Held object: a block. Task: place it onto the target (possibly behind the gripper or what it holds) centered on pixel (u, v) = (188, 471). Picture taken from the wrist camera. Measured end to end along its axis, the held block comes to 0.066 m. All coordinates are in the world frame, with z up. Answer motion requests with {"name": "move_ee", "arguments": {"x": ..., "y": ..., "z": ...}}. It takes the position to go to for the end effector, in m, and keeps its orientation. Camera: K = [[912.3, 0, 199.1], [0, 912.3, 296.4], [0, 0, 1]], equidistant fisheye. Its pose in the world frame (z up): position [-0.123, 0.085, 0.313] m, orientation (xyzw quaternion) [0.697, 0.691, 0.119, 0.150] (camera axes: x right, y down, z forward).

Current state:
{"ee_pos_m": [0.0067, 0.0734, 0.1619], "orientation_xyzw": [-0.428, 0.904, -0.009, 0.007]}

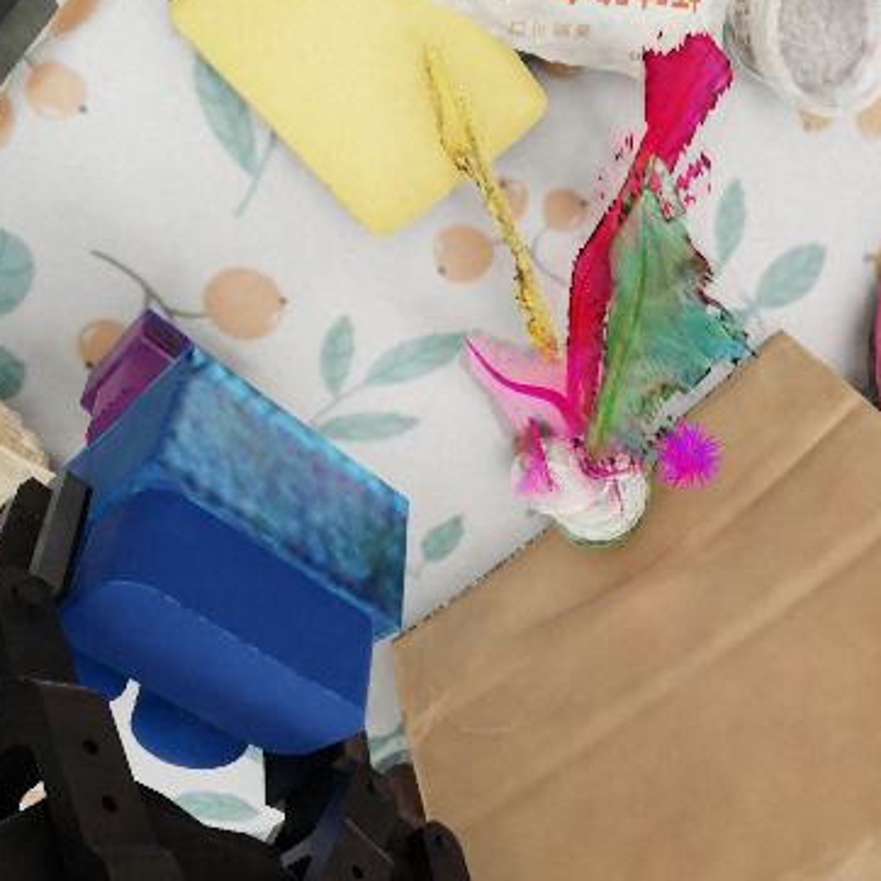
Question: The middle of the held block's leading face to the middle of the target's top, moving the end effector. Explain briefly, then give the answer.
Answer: Now at [0.0067, 0.0734, 0.1619]
Move by [0.0154, -0.0095, -0.0341]
x: 0.0067 + 0.0154 = 0.0221
y: 0.0734 - 0.0095 = 0.0639
z: 0.1619 - 0.0341 = 0.1278
Answer: {"name": "move_ee", "arguments": {"x": 0.0221, "y": 0.0639, "z": 0.1278}}
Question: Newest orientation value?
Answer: [-0.428, 0.904, -0.009, 0.007]
